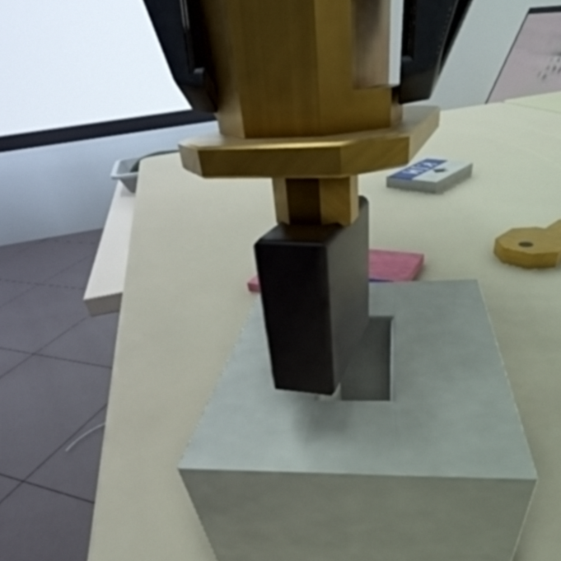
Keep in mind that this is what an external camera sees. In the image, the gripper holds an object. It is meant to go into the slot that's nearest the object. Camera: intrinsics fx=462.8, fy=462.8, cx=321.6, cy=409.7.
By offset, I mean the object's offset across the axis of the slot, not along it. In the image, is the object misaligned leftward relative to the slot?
Yes
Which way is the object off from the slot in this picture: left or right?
left
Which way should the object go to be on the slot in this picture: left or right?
right
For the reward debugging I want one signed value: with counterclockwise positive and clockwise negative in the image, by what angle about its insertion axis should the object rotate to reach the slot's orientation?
10°
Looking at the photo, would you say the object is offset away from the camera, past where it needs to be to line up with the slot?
No
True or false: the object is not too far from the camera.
True
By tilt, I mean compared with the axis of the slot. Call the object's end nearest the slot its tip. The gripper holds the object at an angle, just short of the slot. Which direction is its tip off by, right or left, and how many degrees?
Left, 2 degrees
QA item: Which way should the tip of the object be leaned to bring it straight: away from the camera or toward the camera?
The tip should be leaned 4° away from the camera.
